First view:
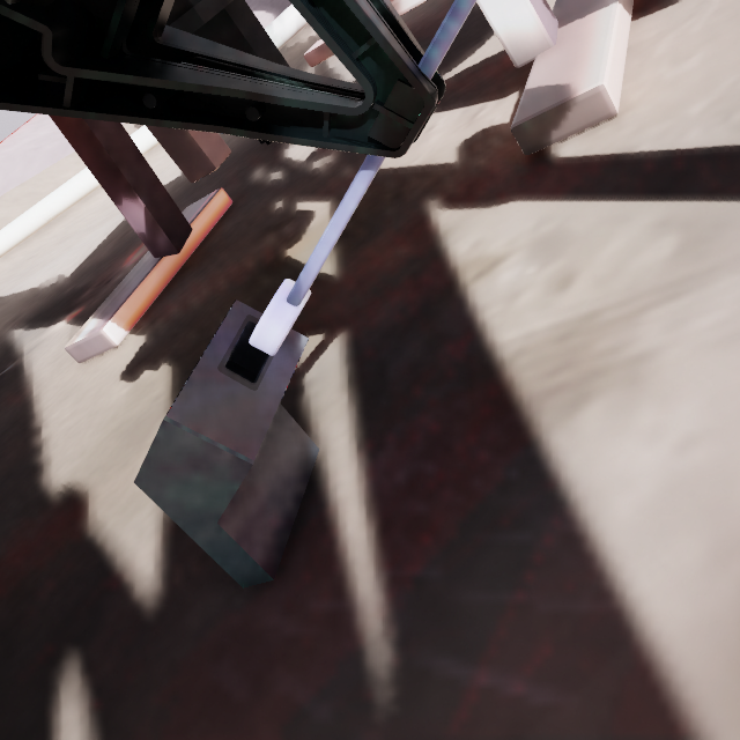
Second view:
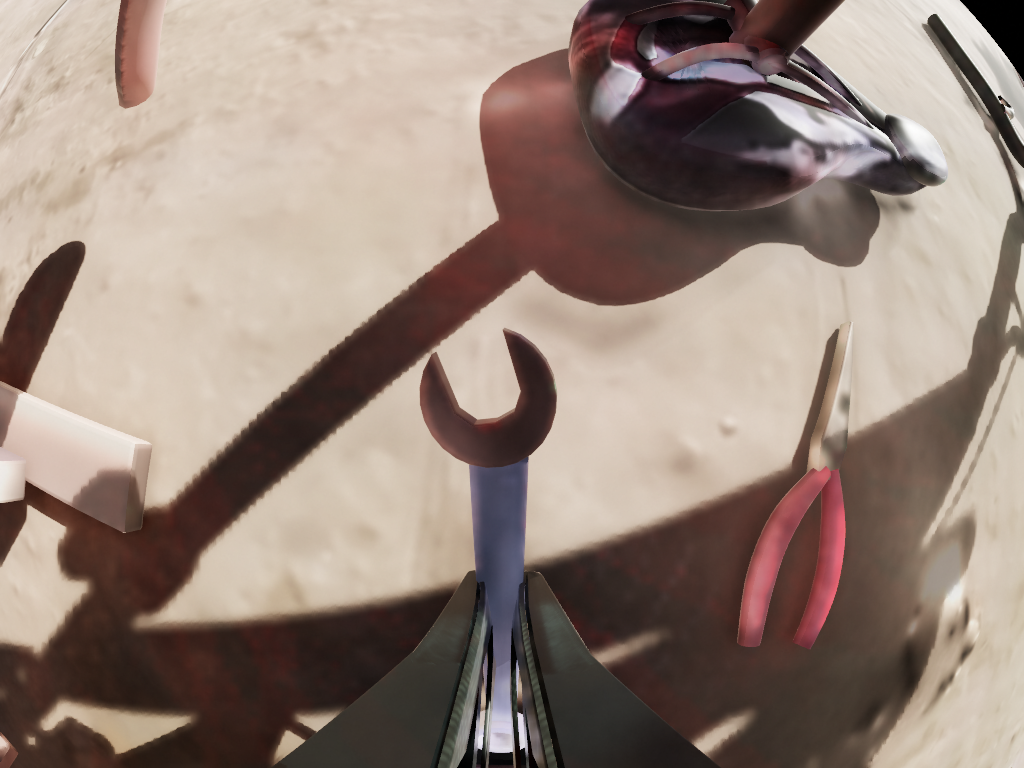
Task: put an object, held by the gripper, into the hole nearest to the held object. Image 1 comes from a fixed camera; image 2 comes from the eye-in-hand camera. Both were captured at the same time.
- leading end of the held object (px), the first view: x=264, y=345
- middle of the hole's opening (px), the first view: x=252, y=351
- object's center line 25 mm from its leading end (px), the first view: x=310, y=264
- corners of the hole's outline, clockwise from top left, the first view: x=248, y=320, x=279, y=336, x=255, y=384, x=222, y=366
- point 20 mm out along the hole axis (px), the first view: x=283, y=292
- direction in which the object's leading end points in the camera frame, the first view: [-0.48, 0.70, 0.53]
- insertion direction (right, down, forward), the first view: [-0.45, 0.64, 0.62]
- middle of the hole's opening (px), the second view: x=499, y=753
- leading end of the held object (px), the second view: x=500, y=744
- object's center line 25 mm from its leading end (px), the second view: x=499, y=706
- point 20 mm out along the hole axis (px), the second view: x=506, y=726
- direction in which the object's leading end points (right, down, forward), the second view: [0.00, 0.94, 0.34]
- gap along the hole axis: 3.4 mm
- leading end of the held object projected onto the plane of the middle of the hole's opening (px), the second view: x=499, y=748
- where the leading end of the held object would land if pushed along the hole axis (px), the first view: x=259, y=354

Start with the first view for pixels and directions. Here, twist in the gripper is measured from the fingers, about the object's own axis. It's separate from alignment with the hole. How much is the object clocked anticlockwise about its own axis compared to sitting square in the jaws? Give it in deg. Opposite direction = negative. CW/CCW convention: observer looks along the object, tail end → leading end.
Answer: -1

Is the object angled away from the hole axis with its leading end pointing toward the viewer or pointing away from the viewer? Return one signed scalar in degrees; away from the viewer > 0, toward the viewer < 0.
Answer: -7

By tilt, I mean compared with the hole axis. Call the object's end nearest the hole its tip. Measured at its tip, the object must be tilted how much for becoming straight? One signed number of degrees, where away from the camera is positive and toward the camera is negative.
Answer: +7°

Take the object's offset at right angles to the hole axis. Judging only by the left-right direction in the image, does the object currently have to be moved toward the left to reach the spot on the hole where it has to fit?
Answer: Yes

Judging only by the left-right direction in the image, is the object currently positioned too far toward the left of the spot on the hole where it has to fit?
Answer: No

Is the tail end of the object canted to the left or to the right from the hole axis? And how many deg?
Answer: 1° right

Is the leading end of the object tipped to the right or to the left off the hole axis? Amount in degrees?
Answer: 1° left

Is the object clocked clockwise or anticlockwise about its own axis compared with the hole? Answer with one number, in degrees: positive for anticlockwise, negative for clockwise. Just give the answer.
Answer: -3

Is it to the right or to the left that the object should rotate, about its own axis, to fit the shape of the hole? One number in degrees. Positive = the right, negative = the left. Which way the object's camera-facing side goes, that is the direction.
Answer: 3
